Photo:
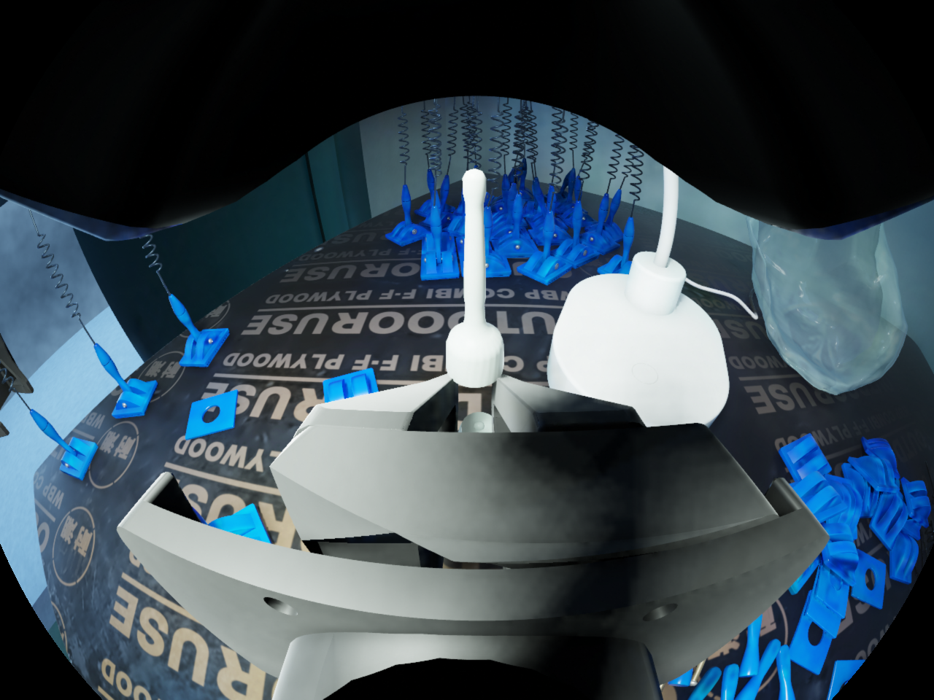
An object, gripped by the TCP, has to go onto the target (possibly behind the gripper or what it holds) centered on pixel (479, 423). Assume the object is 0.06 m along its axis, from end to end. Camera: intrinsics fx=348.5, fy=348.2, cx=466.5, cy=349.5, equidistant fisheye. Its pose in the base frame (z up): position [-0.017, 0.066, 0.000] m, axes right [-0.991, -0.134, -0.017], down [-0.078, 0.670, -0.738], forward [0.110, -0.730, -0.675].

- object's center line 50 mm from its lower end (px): [474, 212]
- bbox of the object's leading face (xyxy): [446, 347, 503, 388]
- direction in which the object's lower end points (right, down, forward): [0.01, 0.74, 0.68]
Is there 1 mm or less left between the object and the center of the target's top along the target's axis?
no
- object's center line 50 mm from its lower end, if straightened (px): [474, 212]
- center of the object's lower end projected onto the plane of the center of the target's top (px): [474, 419]
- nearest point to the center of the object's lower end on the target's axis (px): [480, 371]
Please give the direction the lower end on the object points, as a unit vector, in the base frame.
[0.00, 0.00, -1.00]
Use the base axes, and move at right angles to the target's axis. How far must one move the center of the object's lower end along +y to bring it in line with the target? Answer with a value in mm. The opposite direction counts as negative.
1.8
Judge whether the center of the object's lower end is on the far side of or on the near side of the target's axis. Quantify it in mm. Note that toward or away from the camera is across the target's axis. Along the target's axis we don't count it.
far side, 2.0 mm
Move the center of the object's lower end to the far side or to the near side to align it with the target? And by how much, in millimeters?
near side, 2.0 mm
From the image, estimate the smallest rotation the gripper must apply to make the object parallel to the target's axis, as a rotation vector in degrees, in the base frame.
[0, 0, 0]
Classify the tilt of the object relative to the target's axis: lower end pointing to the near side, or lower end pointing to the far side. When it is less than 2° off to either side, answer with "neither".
neither
